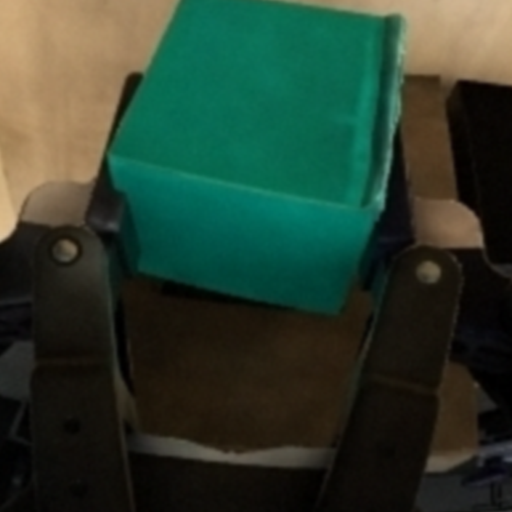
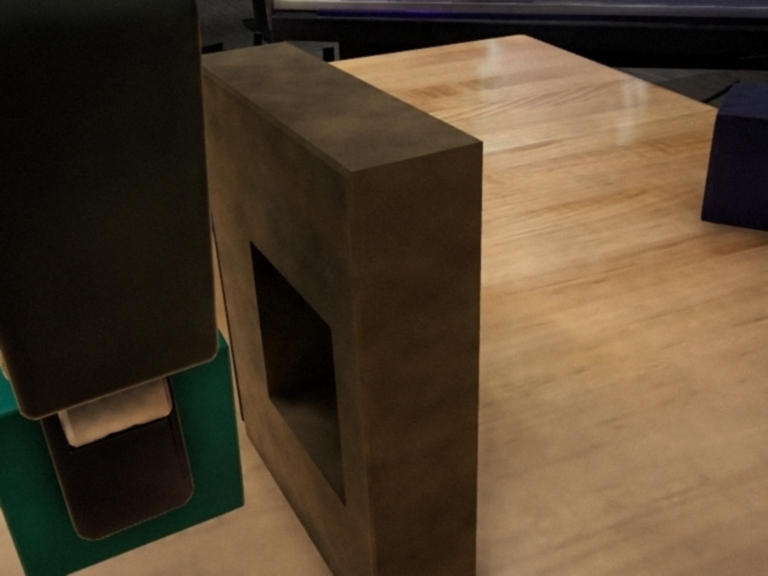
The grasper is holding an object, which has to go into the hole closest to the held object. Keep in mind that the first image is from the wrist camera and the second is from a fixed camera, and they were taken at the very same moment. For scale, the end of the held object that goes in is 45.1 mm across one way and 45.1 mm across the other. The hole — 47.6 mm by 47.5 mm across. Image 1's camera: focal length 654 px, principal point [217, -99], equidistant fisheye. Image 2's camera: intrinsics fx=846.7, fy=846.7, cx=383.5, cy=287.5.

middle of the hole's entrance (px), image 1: [258, 222]
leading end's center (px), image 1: [260, 209]
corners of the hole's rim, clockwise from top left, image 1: [181, 141], [349, 156], [348, 312], [149, 293]
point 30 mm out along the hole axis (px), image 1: [265, 157]
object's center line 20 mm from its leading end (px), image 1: [265, 160]
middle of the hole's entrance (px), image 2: [295, 368]
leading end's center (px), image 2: [201, 365]
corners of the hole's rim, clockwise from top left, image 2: [247, 237], [330, 327], [346, 509], [269, 398]
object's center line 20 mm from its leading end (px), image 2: [108, 394]
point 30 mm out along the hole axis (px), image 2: [166, 409]
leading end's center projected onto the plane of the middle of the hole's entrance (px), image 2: [291, 337]
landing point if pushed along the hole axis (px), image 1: [255, 250]
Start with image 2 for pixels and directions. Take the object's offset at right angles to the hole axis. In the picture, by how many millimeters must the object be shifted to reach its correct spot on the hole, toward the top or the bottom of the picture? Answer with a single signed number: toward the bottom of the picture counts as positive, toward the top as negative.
+6.9 mm
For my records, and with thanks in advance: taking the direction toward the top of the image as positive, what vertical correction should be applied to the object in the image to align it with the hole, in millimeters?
-6.9 mm
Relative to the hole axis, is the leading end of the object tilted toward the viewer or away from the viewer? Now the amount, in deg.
1 degree away
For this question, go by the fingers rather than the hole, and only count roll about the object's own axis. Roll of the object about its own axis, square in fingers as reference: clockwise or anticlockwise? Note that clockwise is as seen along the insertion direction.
clockwise
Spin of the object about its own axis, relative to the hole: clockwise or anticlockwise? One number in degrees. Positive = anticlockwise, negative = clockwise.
-8
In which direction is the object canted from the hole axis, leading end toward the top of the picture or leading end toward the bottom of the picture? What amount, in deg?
0 degrees
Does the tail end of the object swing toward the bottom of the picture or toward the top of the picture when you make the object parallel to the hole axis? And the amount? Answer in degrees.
0 degrees
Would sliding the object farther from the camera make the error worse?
No
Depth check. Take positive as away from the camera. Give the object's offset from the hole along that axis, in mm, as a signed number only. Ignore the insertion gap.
-4.5
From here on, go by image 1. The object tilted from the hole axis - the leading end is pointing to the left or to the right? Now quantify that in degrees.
1 degree right
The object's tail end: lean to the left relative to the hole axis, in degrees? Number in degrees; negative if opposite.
1
